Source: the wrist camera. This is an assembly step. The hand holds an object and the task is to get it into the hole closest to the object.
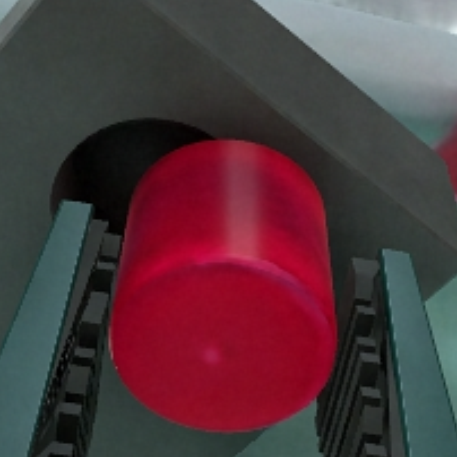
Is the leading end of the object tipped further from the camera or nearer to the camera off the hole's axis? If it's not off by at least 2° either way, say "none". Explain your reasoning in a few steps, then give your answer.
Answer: If it were straight, the object would be seen about 32° from end-on
It's seen about 35° from end-on
Its rear end leans 35 - 32 = 3° further from the camera, so its leading end points nearer to the camera
Answer: nearer
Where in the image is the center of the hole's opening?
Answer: (152, 210)
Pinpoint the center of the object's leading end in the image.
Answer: (226, 221)
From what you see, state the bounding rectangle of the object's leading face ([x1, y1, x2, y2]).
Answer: [128, 139, 324, 296]
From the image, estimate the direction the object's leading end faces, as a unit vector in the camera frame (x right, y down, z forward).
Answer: [0.05, -0.54, 0.84]
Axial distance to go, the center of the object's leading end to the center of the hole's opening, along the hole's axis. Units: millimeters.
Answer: 1.8 mm
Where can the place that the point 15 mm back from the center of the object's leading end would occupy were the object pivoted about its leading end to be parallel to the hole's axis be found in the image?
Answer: (221, 280)
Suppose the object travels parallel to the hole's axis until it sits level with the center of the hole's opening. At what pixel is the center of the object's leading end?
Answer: (227, 214)
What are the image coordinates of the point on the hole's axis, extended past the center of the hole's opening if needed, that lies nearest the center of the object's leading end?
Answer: (151, 216)
